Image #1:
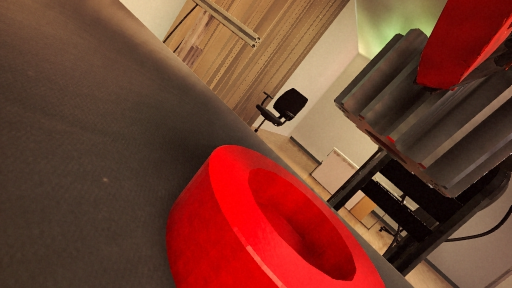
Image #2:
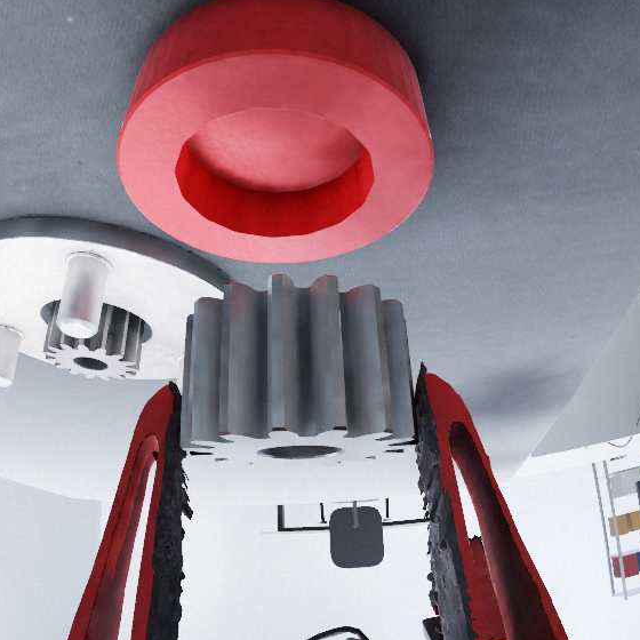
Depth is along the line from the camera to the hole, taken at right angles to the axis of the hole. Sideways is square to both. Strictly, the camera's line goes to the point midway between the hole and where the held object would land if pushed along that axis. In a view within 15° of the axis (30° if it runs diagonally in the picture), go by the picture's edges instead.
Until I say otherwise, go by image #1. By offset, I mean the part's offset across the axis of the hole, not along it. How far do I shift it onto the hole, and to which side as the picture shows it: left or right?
3.3 mm to the left

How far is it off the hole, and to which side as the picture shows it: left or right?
3.3 mm to the right

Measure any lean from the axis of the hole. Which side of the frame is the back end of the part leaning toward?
Right

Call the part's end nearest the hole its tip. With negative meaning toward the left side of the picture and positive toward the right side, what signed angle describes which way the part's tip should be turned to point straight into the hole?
+2.2°

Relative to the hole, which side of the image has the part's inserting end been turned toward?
Left

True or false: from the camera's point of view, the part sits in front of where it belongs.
False

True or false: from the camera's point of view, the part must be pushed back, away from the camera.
False
